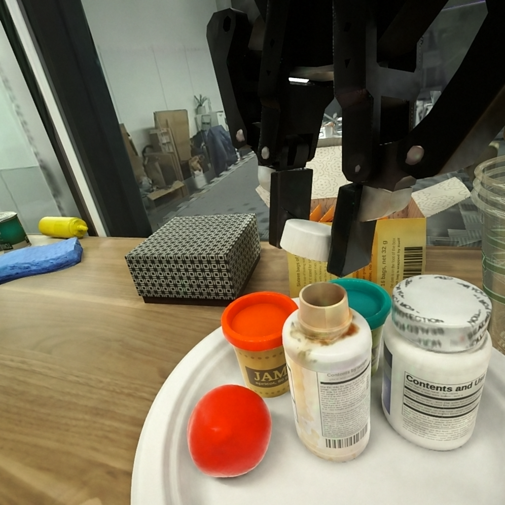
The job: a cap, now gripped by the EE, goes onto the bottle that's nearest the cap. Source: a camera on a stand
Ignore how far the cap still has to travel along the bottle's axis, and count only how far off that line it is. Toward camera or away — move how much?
5 mm toward the camera.

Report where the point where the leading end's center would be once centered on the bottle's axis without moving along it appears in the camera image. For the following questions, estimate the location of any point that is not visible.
(320, 255)

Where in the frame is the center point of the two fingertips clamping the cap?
(315, 257)

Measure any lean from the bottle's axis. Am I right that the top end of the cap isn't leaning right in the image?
No

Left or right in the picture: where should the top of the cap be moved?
Left

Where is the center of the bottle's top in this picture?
(322, 293)

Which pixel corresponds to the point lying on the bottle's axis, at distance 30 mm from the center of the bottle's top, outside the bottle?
(319, 233)

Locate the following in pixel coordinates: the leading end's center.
(309, 251)

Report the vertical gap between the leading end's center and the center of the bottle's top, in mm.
20 mm

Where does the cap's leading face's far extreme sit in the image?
(308, 243)

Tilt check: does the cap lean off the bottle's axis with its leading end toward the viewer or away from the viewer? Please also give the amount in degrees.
toward, 12°

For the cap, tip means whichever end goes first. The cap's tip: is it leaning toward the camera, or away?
toward

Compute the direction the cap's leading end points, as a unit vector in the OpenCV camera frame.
[-0.19, 0.94, 0.30]

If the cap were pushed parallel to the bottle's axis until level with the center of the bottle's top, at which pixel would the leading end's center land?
(312, 288)
